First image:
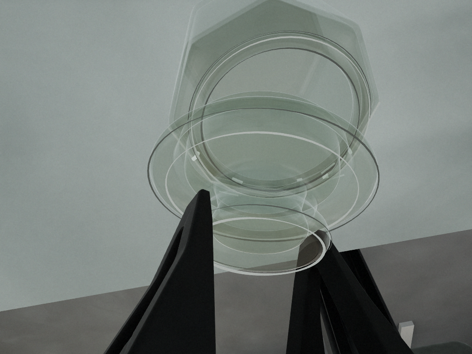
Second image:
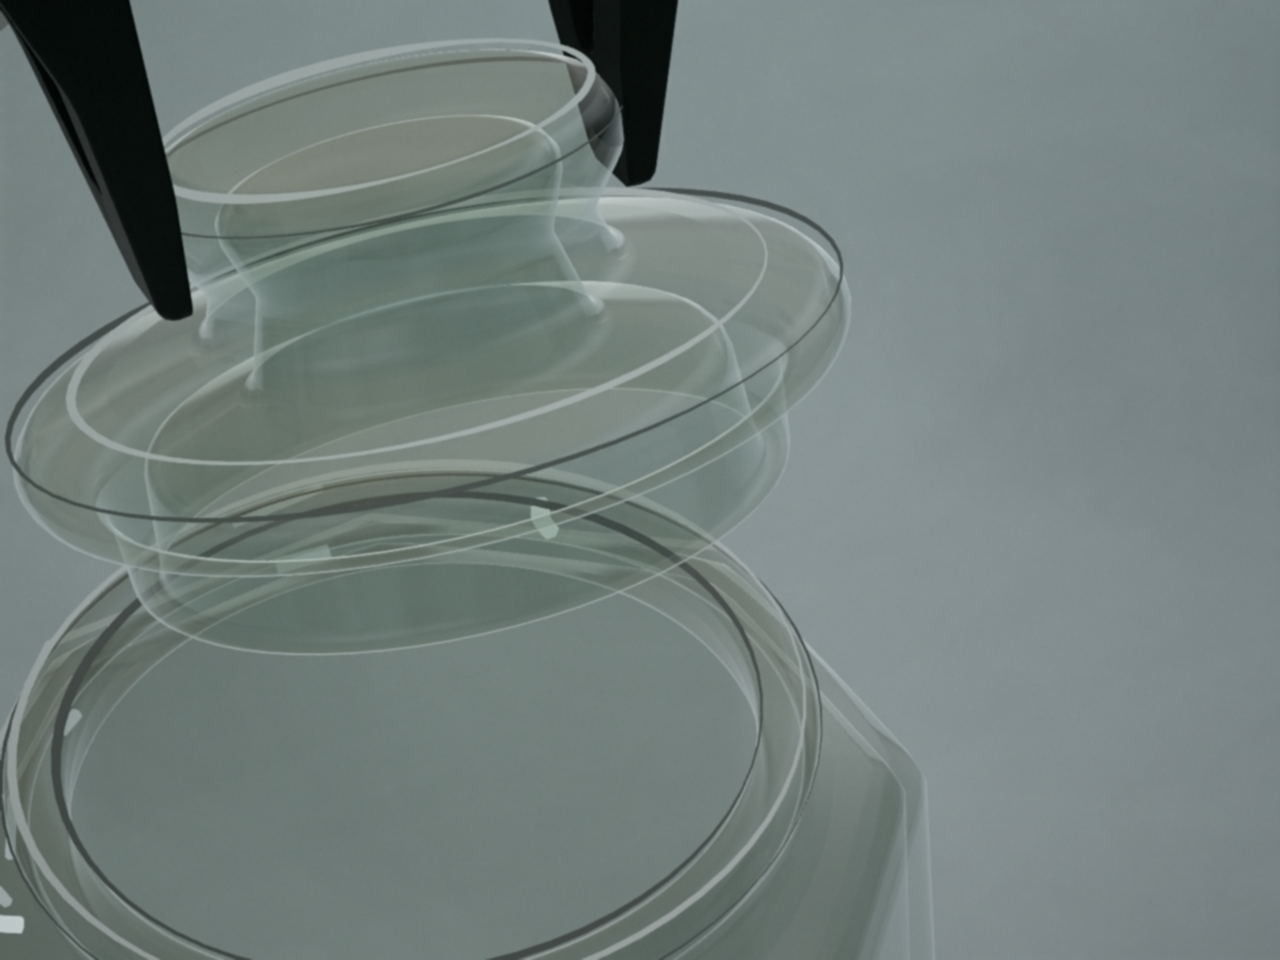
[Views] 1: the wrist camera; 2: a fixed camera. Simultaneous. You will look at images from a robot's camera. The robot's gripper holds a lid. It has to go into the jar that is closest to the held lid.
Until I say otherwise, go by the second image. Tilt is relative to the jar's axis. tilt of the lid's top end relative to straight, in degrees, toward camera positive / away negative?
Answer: -19°

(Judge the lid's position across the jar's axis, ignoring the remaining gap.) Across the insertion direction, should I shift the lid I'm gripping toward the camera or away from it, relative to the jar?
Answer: I should shift it toward the camera.

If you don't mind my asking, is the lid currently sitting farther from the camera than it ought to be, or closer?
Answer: farther

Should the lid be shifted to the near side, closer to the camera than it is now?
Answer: Yes

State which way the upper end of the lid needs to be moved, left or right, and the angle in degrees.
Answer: Right, 6 degrees

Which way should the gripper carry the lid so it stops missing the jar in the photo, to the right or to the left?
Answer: It should carry it to the left.

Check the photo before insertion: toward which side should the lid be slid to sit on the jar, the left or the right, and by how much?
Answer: The left, 8.8 mm

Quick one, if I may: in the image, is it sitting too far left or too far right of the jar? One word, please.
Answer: right
